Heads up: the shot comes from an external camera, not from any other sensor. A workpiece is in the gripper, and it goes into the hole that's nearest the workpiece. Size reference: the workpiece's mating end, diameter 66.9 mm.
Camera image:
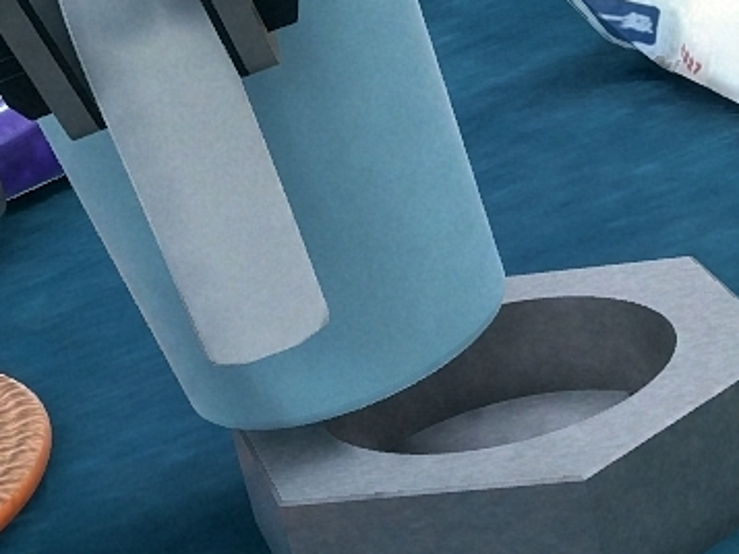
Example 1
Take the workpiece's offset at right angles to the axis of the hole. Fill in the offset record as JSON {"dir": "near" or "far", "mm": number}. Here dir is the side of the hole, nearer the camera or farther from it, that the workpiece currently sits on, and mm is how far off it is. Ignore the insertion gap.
{"dir": "far", "mm": 14.9}
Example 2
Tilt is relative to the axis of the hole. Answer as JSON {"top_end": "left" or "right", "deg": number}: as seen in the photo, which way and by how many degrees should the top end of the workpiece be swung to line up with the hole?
{"top_end": "right", "deg": 8}
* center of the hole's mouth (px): (497, 371)
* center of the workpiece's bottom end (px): (352, 346)
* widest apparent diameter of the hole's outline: 366 px
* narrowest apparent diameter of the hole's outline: 138 px
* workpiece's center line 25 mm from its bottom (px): (303, 232)
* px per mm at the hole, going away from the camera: 2.0
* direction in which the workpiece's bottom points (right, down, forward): [0.36, 0.87, 0.34]
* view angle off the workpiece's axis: 68°
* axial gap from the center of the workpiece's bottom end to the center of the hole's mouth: 6.2 mm
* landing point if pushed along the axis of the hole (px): (359, 375)
